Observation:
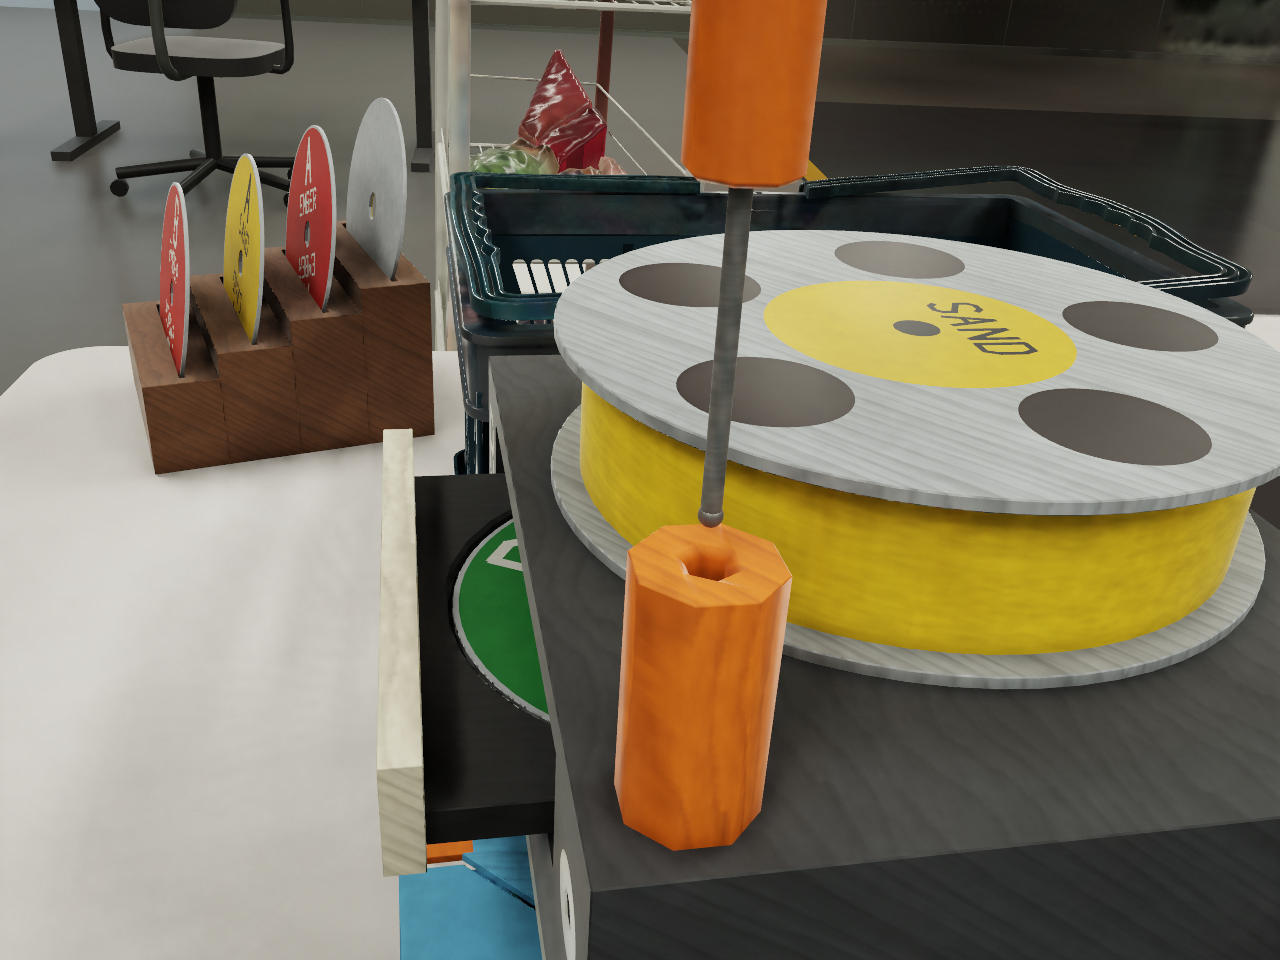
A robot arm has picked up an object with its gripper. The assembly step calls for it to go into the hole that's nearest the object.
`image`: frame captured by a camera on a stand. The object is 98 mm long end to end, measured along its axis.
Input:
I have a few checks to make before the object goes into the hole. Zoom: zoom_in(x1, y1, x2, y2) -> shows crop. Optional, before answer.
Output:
zoom_in(550, 310, 860, 620)
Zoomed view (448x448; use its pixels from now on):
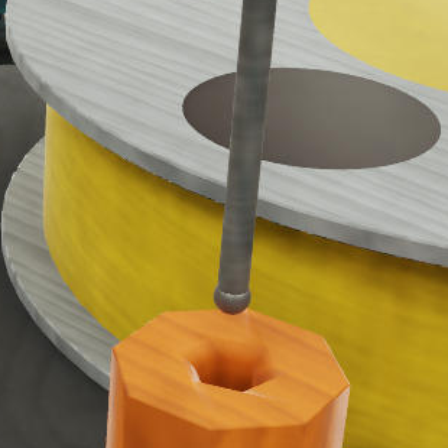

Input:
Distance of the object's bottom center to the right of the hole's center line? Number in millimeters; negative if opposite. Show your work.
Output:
Bottom at (230, 312), hole at (230, 364)
Gap along the axis ≈ 6.6 mm
Pushed straight in, it lands at (225, 371)
Its miss has a component of 4.2 px left
Scale that way ≈ 10.22 px/mm
Offset = 4.2 / 10.22 = 0.4 mm
Answer: -0.4

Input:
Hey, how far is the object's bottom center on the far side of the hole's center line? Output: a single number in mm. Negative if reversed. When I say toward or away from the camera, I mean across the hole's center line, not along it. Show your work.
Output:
Bottom at (230, 312), hole at (230, 364)
Gap along the axis ≈ 6.6 mm
Pushed straight in, it lands at (225, 371)
Its miss has a component of 7.7 px to the near side
Scale that way ≈ 5.31 px/mm
Offset = 7.7 / 5.31 = 1.5 mm
Answer: -1.5

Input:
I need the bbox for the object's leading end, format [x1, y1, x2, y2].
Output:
[212, 303, 249, 321]

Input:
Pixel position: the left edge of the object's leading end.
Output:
(212, 310)

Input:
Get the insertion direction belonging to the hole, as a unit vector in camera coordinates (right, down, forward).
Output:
[-0.05, 0.89, 0.46]

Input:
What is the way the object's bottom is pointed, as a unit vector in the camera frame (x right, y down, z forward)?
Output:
[-0.05, 0.89, 0.46]

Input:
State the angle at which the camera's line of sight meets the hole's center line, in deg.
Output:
59

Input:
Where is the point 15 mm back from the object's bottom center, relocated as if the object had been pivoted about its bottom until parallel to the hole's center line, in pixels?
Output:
(244, 170)
